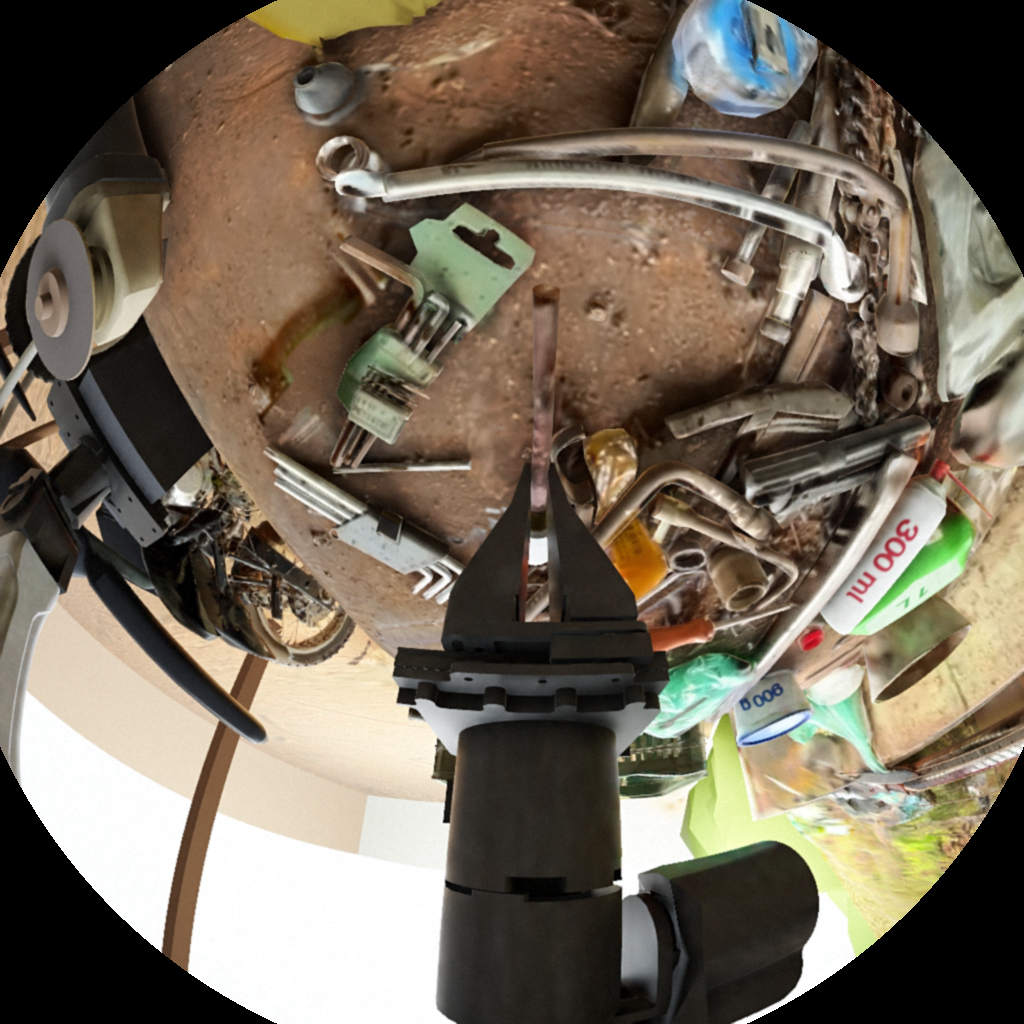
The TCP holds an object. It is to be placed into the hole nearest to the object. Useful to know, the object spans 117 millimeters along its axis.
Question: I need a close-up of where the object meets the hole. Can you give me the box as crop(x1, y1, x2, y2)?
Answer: crop(490, 460, 590, 560)
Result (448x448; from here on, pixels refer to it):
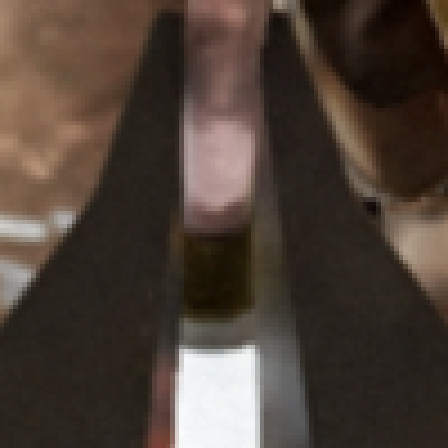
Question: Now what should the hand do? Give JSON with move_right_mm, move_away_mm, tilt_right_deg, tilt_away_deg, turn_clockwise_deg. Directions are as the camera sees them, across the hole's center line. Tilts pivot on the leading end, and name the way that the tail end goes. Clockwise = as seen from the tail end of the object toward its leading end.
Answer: {"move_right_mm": -0.1, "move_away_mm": -4.7, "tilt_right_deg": 0, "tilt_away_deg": -5, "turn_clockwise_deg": 0}
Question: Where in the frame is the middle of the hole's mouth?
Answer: (211, 257)
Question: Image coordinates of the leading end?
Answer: (214, 212)
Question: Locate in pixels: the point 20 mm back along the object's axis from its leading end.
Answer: (218, 116)
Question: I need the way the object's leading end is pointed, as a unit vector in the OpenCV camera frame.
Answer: [0.03, 0.48, 0.88]
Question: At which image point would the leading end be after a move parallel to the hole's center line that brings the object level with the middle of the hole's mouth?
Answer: (213, 218)
